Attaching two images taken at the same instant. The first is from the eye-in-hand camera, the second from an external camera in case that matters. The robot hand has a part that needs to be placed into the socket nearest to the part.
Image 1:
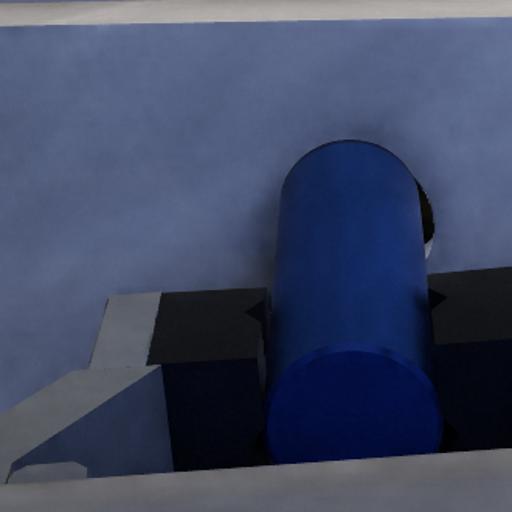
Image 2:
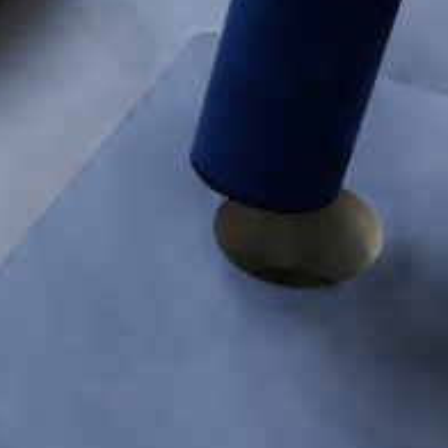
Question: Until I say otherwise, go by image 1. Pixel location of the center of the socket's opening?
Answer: (360, 224)

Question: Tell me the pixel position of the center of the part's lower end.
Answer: (349, 203)

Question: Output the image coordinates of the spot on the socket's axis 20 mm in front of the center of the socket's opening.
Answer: (321, 284)

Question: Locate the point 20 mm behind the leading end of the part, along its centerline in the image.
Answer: (350, 280)

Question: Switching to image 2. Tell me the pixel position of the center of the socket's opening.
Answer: (298, 228)

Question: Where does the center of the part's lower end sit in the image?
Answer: (264, 174)

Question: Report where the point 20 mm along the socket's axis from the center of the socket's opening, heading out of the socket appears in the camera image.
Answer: (319, 69)

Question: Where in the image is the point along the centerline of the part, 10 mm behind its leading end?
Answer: (289, 88)

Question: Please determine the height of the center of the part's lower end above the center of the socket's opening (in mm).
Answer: 5.5 mm

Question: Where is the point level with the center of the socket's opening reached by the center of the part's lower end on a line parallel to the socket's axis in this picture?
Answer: (260, 215)

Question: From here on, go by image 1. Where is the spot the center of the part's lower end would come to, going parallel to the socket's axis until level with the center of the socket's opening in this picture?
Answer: (359, 188)

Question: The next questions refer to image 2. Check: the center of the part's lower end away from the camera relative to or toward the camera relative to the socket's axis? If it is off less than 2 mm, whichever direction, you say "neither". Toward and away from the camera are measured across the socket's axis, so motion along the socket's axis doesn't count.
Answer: neither

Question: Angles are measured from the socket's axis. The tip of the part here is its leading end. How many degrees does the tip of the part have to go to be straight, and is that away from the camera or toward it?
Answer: 10°, away from the camera

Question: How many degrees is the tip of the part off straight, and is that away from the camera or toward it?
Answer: 10°, toward the camera

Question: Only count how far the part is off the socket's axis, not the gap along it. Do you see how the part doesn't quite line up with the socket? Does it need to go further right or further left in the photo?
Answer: It needs to go further right.

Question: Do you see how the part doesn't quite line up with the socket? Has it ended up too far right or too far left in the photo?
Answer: It's ended up too far left.

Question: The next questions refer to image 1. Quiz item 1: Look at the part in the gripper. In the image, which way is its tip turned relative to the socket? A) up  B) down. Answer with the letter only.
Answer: A

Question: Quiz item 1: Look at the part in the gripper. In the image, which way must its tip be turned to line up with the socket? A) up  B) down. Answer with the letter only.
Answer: B
